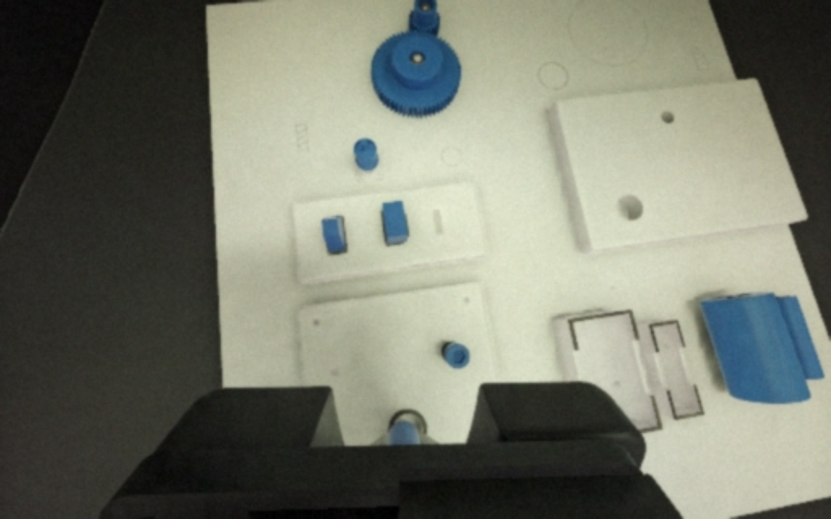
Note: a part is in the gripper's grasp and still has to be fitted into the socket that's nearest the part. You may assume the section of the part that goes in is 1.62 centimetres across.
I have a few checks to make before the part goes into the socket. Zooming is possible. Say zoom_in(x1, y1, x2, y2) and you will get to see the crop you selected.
zoom_in(290, 340, 460, 510)
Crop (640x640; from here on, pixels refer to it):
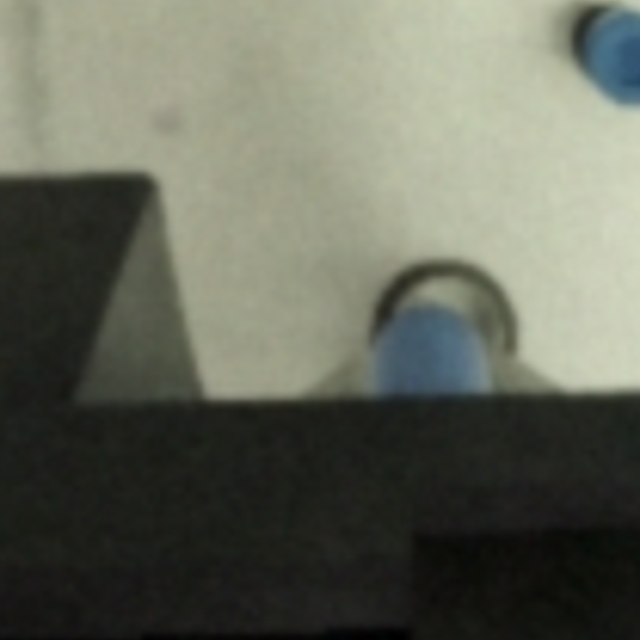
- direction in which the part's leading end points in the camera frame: [-0.04, 0.18, 0.98]
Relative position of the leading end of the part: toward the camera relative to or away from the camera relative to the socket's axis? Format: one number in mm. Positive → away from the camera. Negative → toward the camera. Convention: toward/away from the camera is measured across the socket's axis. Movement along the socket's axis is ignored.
-0.4
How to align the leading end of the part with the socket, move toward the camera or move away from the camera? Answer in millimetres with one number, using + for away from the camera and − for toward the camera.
0.4
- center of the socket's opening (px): (445, 338)
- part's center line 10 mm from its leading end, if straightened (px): (428, 392)
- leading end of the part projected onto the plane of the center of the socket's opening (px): (427, 337)
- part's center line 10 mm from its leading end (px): (427, 392)
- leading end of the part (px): (428, 364)
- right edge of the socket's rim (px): (503, 334)
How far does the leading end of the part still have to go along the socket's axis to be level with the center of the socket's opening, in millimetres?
Unclear at this size: roughly 6 to 28 mm. A closer look would settle it.
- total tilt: 1°
